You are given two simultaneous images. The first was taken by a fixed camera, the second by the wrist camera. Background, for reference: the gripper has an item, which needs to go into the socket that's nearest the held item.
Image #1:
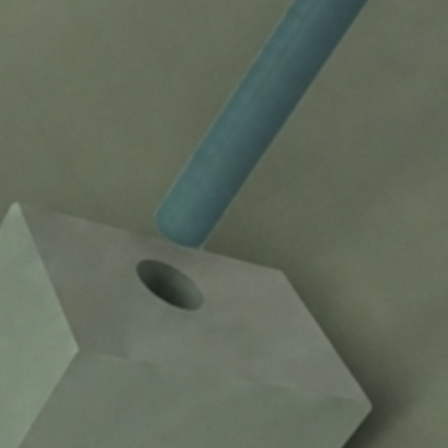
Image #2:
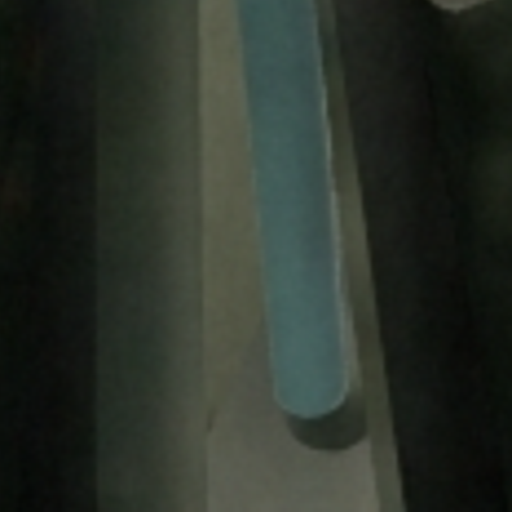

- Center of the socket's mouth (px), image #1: (170, 284)
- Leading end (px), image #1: (174, 235)
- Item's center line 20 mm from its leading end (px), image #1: (272, 88)
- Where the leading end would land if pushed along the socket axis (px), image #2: (314, 431)
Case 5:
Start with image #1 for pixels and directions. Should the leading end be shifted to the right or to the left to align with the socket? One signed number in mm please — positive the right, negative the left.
+2.6
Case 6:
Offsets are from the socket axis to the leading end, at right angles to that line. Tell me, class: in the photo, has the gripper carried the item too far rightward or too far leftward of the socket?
It has carried it too far leftward.
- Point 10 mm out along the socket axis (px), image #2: (326, 340)
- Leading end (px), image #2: (311, 392)
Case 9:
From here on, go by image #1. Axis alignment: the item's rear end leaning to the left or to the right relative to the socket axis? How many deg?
Right, 1.5°
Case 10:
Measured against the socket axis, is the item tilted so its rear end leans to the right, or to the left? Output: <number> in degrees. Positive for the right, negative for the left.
+1.5
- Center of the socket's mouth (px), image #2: (331, 406)
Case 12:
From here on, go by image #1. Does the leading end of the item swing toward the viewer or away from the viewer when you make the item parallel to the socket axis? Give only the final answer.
Away
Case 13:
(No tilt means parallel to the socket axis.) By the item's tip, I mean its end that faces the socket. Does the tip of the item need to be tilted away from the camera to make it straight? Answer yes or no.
yes
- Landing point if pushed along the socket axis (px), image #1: (148, 276)
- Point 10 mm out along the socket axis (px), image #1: (213, 216)
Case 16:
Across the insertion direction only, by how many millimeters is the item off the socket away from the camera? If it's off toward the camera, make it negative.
-1.3 mm
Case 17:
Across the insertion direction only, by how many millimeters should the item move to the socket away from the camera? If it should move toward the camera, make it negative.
+1.3 mm
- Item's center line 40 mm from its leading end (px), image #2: (282, 66)
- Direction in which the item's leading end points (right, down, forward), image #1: [-0.52, 0.78, 0.34]
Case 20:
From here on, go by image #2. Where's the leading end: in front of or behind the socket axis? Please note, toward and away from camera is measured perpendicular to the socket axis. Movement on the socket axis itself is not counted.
In front
